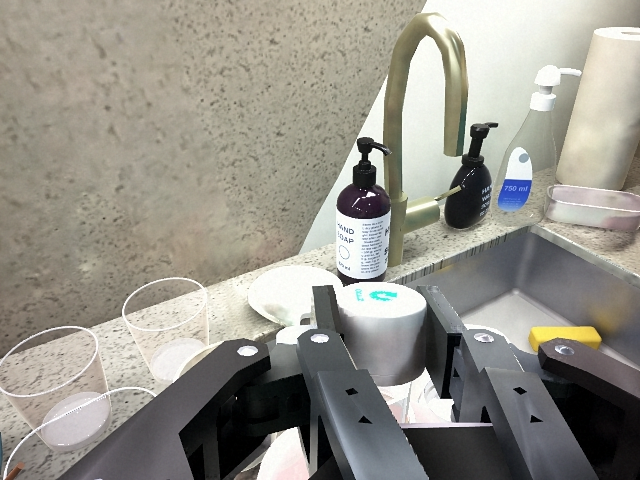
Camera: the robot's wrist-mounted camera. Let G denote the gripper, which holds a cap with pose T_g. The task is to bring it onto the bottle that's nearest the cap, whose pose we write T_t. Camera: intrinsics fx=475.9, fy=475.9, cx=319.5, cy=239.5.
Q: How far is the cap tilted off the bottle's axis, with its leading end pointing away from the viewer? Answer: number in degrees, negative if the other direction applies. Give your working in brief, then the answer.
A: Leading end at (376, 360)
20 mm back along its center line: (380, 306)
If it were straight, that would be at (379, 316)
The difference has a component of 12.1 px away from the viewer
At about 2.05 px/mm, that's 12.1 / 2.05 = 5.9 mm
Its back end leans asin(5.9 / 20) = 17° that way, so its leading end points toward the viewer
So: -17
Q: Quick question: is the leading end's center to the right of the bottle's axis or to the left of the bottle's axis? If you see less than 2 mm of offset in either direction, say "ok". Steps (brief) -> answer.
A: Leading end at (376, 360), bottle at (374, 376)
Gap along the axis ≈ 8.5 mm
Pushed straight on, it lands at (375, 377)
Its miss has a component of 1.1 px to the right
Scale that way ≈ 2.87 px/mm
Offset = 1.1 / 2.87 = 0.4 mm
So: ok
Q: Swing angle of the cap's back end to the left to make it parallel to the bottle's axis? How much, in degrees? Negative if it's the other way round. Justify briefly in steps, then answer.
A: Leading end at (376, 360)
20 mm back along its center line: (380, 306)
If it were straight, that would be at (379, 316)
The difference has a component of 0.5 px to the right
At about 3.12 px/mm, that's 0.5 / 3.12 = 0.2 mm
Its back end leans asin(0.2 / 20) = 1° that way, so its leading end points to the left
So: 1
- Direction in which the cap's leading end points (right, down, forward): [-0.03, 0.96, 0.27]
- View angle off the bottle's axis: 41°
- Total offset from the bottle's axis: 0.7 mm
